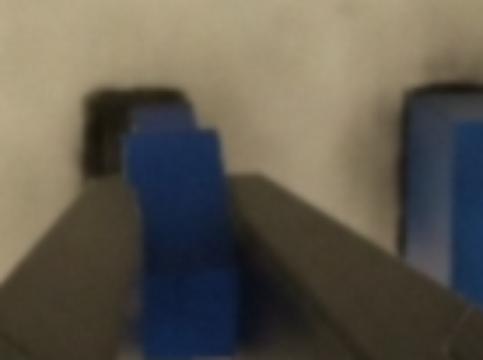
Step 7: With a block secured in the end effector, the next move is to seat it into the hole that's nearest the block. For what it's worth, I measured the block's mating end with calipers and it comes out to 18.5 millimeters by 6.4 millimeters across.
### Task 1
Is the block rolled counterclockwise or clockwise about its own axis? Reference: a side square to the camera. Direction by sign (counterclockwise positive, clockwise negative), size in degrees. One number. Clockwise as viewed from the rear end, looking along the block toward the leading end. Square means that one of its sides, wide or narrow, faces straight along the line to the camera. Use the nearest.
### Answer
-7
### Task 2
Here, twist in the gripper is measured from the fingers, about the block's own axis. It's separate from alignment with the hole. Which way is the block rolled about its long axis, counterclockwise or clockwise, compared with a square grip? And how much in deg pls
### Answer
Counterclockwise, 1°
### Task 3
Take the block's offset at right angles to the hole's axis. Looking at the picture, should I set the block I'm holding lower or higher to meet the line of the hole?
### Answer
lower
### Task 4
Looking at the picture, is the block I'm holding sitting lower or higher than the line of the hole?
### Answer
higher
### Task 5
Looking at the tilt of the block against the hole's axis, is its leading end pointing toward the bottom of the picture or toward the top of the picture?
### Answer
Up
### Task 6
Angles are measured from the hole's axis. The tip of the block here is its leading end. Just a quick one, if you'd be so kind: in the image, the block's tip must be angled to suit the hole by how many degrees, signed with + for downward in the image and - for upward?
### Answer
+14°
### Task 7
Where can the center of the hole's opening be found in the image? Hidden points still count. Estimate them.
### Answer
(136, 192)
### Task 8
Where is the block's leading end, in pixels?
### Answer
(163, 179)
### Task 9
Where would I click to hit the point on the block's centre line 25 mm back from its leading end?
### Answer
(186, 308)
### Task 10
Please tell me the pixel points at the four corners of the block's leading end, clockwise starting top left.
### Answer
(131, 104), (192, 101), (194, 250), (137, 253)
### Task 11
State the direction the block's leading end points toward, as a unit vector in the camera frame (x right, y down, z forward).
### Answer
[0.01, -0.41, 0.91]
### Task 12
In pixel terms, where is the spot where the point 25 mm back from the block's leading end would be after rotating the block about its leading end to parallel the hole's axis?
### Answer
(184, 246)
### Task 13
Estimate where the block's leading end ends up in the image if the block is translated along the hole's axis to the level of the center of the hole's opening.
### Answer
(160, 170)
